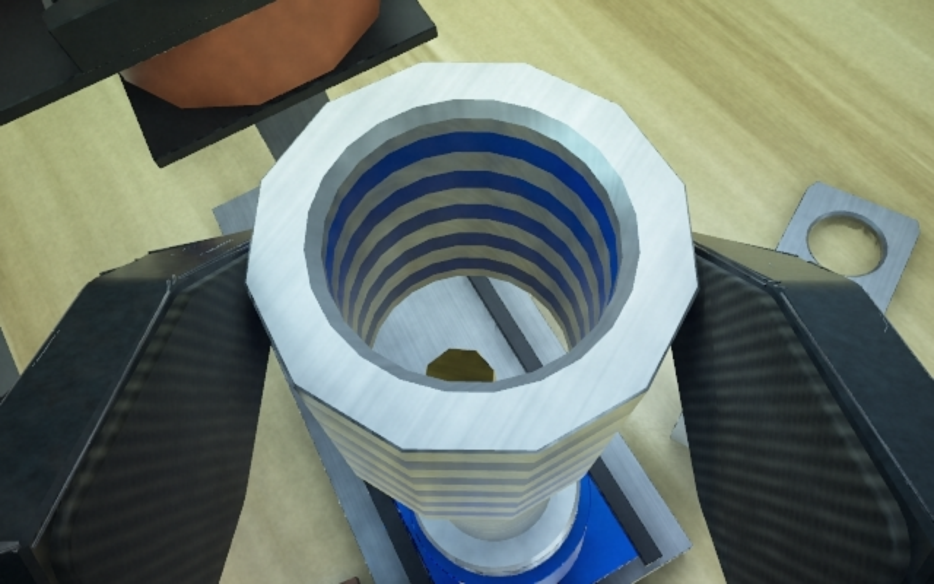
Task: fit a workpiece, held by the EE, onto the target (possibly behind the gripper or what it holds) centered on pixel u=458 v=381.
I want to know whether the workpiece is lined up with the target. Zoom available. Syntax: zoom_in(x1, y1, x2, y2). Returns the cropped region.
zoom_in(330, 170, 720, 560)
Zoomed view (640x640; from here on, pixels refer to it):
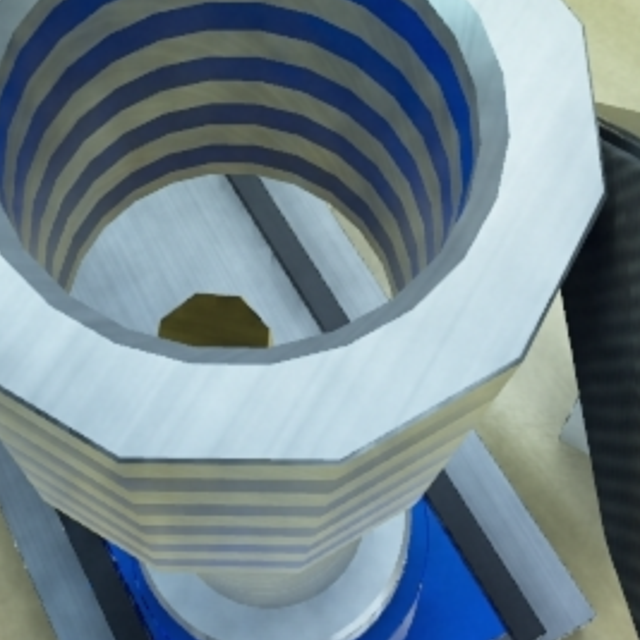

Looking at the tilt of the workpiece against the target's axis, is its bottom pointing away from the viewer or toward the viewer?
Away

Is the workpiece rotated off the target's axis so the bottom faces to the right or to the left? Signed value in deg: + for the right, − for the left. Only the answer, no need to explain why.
-5

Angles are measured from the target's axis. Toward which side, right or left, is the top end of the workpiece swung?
right

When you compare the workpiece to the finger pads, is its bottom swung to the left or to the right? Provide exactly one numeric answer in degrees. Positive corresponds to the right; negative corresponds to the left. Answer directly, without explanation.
1

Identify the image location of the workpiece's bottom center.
(231, 327)

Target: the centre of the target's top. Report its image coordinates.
(211, 346)

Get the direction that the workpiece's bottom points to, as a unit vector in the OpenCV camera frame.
[0.00, 0.42, 0.91]

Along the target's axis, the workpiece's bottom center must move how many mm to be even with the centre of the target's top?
4.5 mm

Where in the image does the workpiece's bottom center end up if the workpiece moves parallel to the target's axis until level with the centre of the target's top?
(235, 342)

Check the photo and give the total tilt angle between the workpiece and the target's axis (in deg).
6 degrees
